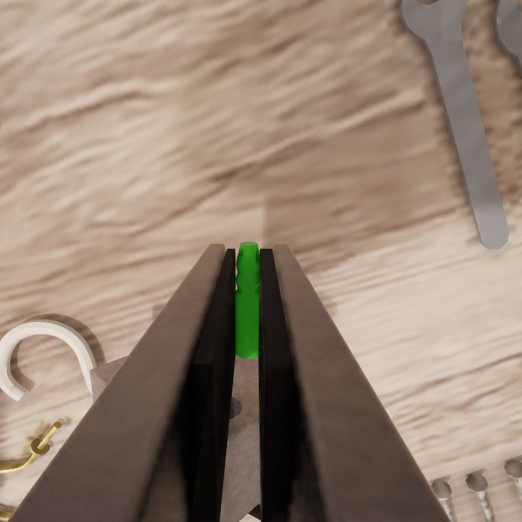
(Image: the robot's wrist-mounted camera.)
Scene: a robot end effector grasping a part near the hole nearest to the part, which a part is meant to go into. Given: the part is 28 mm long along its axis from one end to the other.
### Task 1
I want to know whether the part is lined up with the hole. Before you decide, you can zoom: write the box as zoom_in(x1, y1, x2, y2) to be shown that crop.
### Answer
zoom_in(110, 220, 340, 450)
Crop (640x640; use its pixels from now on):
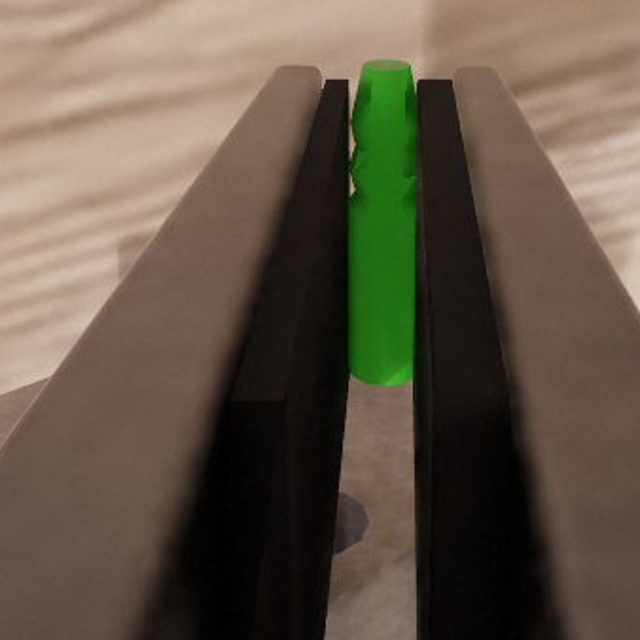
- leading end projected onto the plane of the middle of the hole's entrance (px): (383, 477)
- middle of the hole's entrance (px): (315, 521)
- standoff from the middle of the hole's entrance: 11.5 mm
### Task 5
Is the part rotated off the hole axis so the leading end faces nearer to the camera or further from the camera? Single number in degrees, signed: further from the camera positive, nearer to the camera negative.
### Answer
1
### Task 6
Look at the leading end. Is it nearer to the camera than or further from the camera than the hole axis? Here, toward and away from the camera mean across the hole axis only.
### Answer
further
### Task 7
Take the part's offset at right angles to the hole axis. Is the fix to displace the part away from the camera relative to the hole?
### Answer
No
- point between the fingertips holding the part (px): (385, 227)
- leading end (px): (384, 366)
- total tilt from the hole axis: 1°
